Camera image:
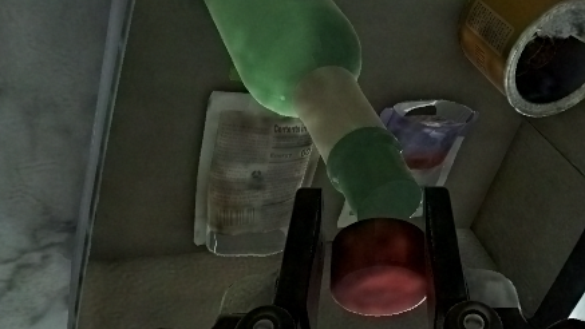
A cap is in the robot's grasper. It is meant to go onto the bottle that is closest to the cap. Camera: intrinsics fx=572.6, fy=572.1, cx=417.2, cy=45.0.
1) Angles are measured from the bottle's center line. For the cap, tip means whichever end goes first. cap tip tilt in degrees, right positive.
21

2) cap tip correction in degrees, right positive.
-21

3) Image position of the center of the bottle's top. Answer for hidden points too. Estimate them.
[390, 206]

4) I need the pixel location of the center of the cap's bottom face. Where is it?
[380, 246]

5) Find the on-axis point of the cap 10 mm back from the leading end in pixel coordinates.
[380, 279]

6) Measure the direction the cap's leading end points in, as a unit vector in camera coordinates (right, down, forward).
[-0.07, -0.59, 0.80]

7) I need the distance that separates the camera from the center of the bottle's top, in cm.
17.5 cm

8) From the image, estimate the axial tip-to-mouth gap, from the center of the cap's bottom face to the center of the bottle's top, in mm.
11.6 mm

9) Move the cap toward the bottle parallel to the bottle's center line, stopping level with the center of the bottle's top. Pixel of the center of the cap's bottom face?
[365, 215]
